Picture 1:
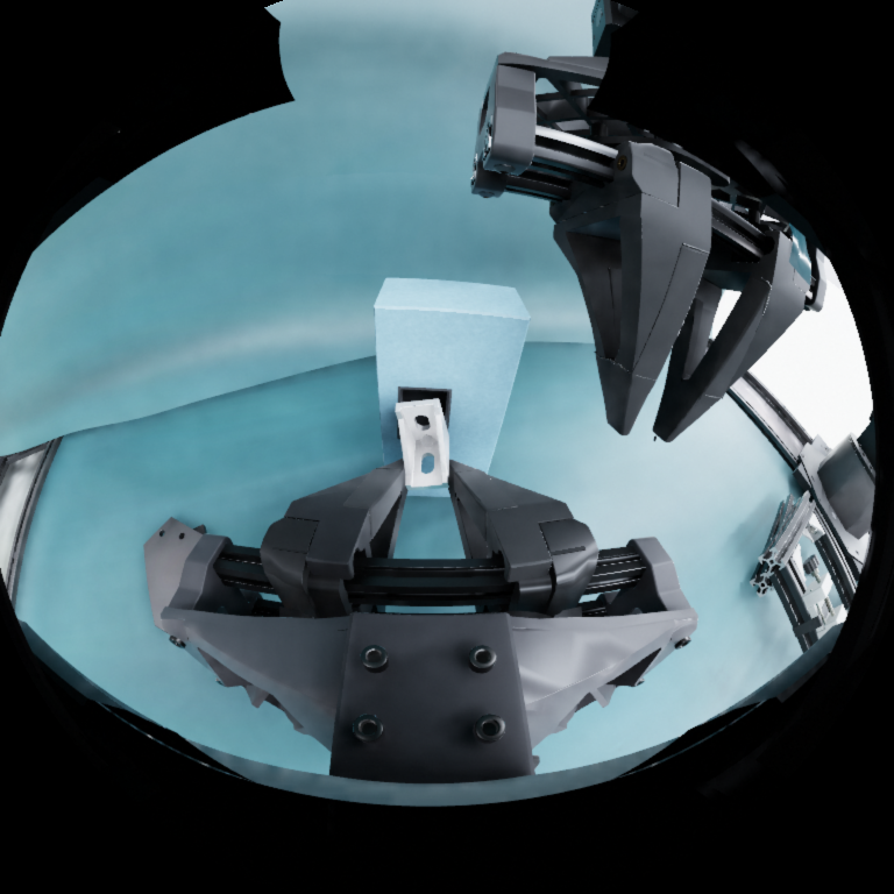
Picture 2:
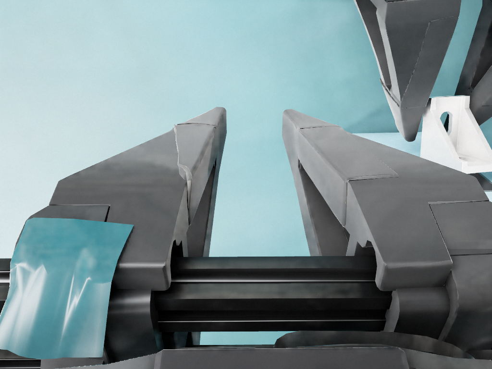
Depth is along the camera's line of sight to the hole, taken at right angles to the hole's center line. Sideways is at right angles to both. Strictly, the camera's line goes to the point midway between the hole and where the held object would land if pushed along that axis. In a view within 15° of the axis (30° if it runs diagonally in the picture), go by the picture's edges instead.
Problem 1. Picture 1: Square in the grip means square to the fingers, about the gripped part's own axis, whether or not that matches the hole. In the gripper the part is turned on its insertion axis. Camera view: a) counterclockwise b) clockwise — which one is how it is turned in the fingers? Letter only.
a

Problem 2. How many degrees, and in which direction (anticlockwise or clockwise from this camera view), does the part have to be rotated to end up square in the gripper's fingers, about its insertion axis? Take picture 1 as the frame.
11°, clockwise

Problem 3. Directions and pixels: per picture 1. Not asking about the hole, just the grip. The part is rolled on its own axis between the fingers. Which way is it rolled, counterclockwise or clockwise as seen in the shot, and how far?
Counterclockwise, 11°

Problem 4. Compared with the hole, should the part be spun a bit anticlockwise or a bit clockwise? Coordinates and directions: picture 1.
clockwise

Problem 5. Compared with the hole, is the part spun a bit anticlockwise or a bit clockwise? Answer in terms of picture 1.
anticlockwise

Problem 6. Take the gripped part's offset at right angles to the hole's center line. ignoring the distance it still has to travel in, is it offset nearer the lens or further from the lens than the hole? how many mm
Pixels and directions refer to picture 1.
nearer the lens, 2.6 mm

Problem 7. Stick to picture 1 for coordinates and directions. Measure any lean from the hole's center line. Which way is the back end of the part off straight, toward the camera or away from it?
Away from the camera, by 8°.

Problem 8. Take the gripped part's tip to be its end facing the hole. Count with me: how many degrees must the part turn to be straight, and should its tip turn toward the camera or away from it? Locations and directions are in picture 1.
8 degrees, away from the camera.
